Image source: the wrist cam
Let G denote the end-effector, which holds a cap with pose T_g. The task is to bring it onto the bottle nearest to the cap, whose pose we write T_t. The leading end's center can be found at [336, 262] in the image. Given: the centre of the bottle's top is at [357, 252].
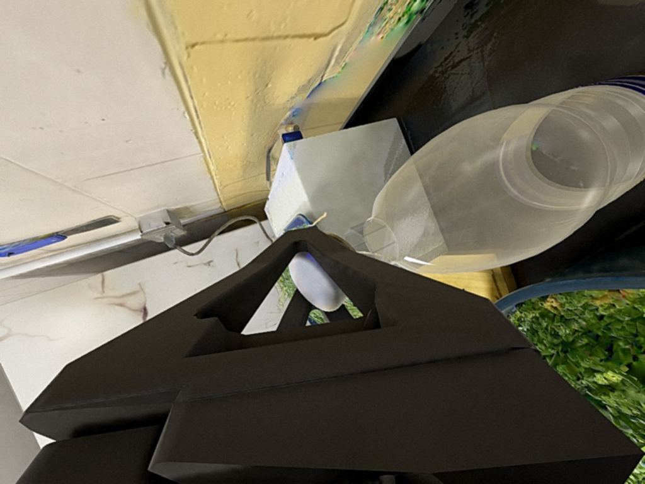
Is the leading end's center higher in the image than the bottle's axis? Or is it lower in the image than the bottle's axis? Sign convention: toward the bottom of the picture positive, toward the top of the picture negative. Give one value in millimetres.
+0.2
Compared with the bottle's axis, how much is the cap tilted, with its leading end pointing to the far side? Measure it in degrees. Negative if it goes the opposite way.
+14
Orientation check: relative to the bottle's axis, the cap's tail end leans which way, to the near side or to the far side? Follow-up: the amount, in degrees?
14 degrees to the near side
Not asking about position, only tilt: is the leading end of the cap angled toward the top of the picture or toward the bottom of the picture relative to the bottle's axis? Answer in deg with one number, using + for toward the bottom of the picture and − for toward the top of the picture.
-13
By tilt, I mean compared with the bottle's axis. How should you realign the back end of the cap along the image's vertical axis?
Tilt it up
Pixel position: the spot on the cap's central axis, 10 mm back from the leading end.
[323, 274]
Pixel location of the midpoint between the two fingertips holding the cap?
[307, 259]
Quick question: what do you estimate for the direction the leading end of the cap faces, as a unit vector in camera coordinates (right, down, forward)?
[0.66, -0.48, 0.58]
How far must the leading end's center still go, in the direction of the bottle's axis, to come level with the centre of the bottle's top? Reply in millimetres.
12.7 mm
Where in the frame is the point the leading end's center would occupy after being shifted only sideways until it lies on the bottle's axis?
[336, 262]
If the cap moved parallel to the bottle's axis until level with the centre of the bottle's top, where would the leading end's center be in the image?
[357, 252]
